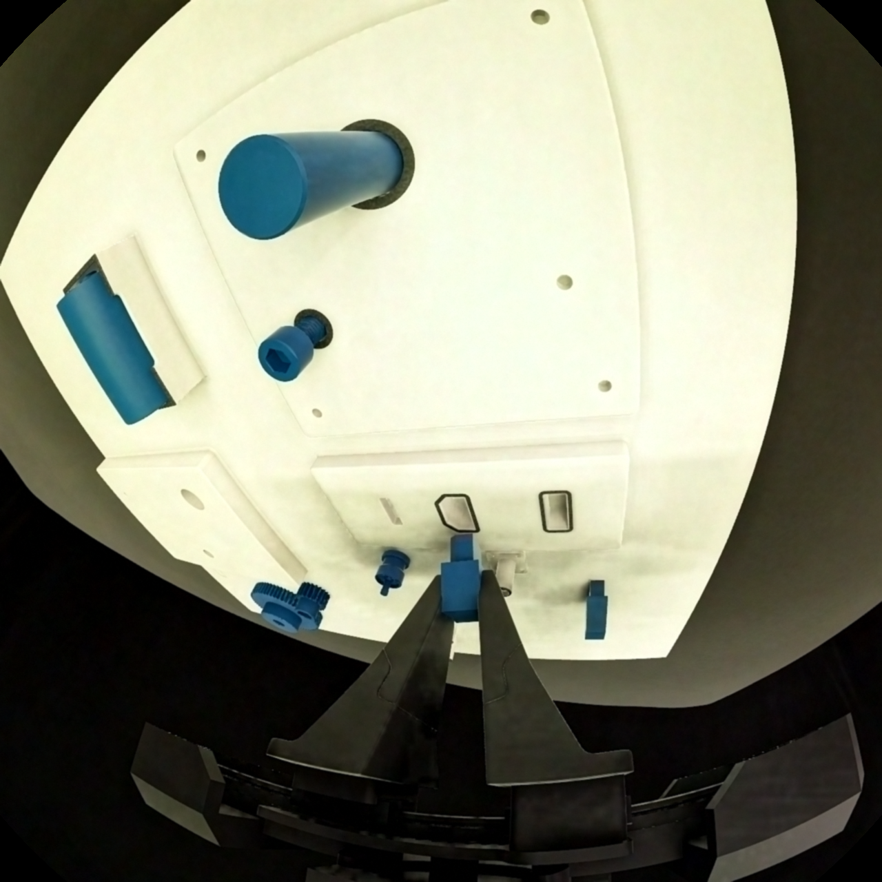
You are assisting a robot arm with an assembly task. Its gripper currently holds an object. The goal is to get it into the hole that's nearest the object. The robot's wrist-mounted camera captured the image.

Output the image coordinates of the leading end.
[465, 543]

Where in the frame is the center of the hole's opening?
[456, 514]

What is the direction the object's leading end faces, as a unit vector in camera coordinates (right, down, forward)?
[0.00, -0.80, 0.60]

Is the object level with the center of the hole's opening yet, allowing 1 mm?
No

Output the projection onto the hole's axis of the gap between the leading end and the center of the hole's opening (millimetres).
12.3

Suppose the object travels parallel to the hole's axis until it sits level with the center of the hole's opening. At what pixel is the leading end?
[472, 516]

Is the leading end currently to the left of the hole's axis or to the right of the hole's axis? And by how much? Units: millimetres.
5.7 mm right

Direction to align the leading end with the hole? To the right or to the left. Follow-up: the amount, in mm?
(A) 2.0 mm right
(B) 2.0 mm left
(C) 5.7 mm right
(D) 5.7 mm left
D

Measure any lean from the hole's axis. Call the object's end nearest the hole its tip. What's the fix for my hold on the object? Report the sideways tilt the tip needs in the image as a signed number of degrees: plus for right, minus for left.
14°

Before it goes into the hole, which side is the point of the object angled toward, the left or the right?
It's angled toward the left.

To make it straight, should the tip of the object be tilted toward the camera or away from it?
The tip should be tilted 11° away from the camera.

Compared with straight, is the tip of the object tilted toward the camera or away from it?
The tip is tilted 11° toward the camera.

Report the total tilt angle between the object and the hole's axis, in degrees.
17
